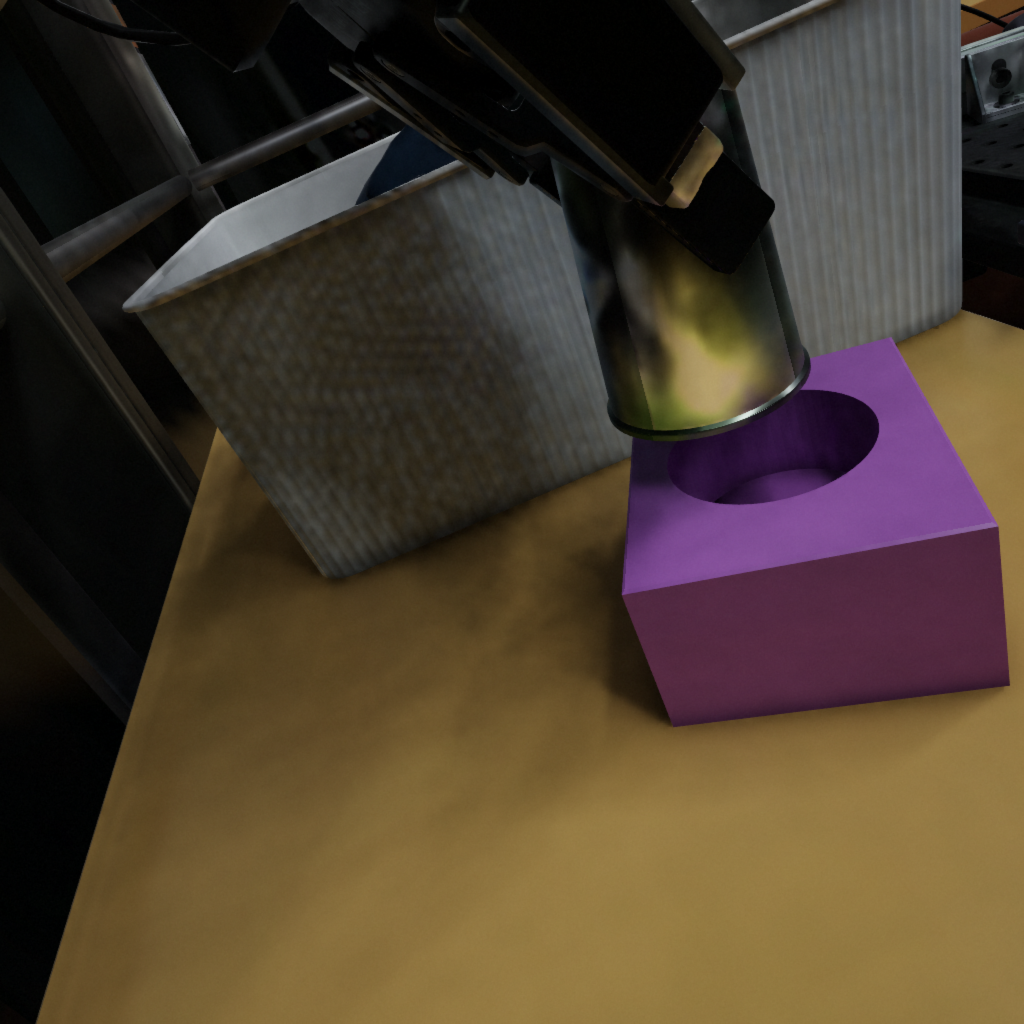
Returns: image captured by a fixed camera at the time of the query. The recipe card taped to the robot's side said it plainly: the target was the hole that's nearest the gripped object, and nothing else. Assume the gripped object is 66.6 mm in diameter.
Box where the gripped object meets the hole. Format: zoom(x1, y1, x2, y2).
zoom(480, 200, 940, 660)
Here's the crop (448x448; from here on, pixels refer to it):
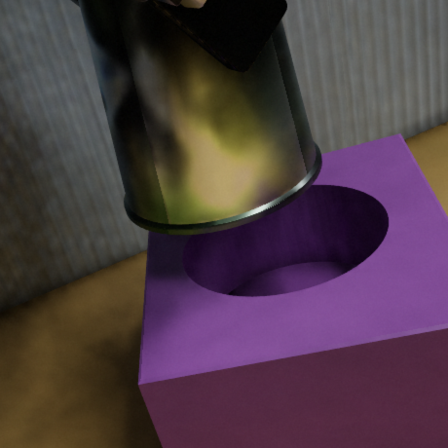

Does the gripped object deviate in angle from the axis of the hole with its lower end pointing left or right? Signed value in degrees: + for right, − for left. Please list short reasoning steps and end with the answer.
Lower end at [219, 180]
30 mm back along its center line: [199, 99]
If it were straight, that would be at [197, 99]
The difference has a component of 1.7 px right
At about 3.22 px/mm, that's 1.7 / 3.22 = 0.5 mm
Its upper end leans asin(0.5 / 30) = 1° that way, so its lower end points left
Answer: -1

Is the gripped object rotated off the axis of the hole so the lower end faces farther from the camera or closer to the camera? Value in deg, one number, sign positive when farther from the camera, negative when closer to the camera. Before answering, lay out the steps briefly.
Lower end at [219, 180]
30 mm back along its center line: [199, 99]
If it were straight, that would be at [197, 99]
The difference has a component of 0.5 px closer to the camera
At about 1.1 px/mm, that's 0.5 / 1.1 = 0.5 mm
Its upper end leans asin(0.5 / 30) = 1° that way, so its lower end points farther from the camera
Answer: 1

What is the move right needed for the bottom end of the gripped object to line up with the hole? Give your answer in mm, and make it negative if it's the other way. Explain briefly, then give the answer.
Lower end at [219, 180], hole at [280, 236]
Gap along the axis ≈ 21.5 mm
Pushed straight in, it lands at [233, 233]
Its miss has a component of 44.1 px left
Scale that way ≈ 3.0 px/mm
Offset = 44.1 / 3.0 = 14.7 mm
Answer: 14.7

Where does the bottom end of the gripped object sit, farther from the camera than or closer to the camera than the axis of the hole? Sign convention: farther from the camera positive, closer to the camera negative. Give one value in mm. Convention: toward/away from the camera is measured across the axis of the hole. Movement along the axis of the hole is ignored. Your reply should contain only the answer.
10.3
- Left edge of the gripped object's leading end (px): [125, 205]
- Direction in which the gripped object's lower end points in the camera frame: [0.34, 0.79, 0.51]
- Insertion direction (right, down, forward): [0.36, 0.79, 0.50]
